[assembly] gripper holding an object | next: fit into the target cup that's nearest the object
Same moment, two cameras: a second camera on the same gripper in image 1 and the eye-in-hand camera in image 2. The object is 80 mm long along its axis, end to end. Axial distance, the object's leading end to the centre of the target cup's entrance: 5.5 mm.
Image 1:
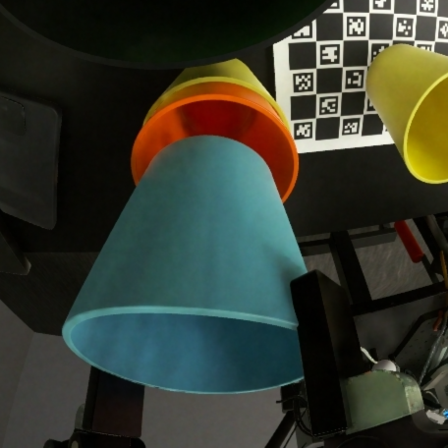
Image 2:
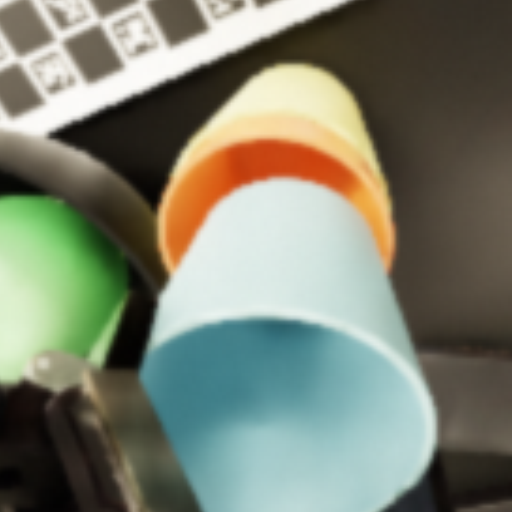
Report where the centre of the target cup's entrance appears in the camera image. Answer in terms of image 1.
(214, 173)

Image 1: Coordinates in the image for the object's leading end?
(208, 188)

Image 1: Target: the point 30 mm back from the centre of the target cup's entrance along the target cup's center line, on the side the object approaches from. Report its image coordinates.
(213, 220)

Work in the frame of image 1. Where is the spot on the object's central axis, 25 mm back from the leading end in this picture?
(205, 229)

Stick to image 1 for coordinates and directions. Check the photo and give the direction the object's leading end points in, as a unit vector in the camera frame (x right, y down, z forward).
[0.02, -0.60, 0.80]

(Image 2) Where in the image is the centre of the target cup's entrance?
(276, 244)

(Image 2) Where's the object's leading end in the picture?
(288, 257)

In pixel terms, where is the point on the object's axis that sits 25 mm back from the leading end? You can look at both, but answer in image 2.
(284, 302)

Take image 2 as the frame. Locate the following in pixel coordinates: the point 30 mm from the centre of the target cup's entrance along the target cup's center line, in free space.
(266, 296)

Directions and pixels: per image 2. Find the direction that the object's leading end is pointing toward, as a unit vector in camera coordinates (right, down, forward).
[-0.02, -0.61, 0.79]

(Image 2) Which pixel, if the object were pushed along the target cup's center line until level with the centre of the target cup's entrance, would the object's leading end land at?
(289, 248)

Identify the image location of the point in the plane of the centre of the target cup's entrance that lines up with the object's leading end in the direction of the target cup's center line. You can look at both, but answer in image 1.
(209, 180)

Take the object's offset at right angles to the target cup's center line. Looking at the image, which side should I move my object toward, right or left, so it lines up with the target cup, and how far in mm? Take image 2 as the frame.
Left, 4.5 mm

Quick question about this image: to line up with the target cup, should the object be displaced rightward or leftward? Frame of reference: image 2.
It should be displaced leftward.

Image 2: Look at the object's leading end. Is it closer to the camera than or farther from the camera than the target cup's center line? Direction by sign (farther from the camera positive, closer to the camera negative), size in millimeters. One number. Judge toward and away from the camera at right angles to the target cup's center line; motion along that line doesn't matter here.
0.5

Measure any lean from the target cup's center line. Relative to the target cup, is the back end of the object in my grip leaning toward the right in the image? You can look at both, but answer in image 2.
Yes

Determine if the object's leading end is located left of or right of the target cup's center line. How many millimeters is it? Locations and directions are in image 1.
2.3 mm left

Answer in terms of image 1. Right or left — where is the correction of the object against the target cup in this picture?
Right
